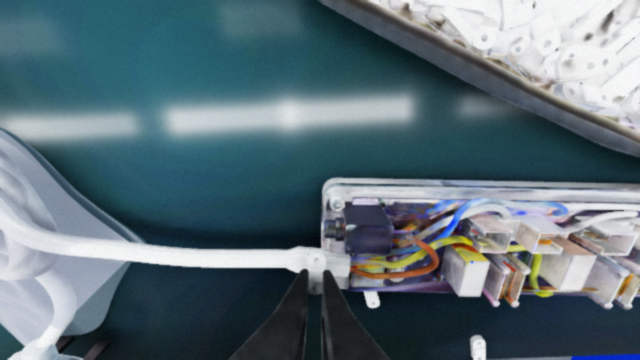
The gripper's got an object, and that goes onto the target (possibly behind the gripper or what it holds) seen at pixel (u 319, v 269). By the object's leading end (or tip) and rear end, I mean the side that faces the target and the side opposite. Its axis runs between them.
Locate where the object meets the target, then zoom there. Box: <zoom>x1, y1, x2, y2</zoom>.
<zoom>230, 230, 350, 350</zoom>
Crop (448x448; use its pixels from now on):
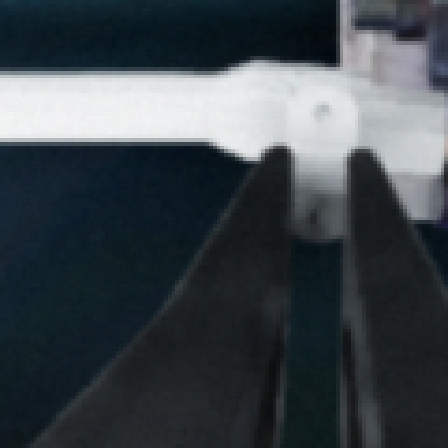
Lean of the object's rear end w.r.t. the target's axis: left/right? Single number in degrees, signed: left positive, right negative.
0.4
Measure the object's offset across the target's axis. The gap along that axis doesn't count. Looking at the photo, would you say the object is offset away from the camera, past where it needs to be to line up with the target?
No
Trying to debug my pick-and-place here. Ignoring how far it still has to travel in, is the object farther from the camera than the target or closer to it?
Closer
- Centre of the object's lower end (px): x=321, y=148
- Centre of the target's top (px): x=335, y=147
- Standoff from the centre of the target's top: 4.5 mm
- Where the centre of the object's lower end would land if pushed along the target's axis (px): x=322, y=123
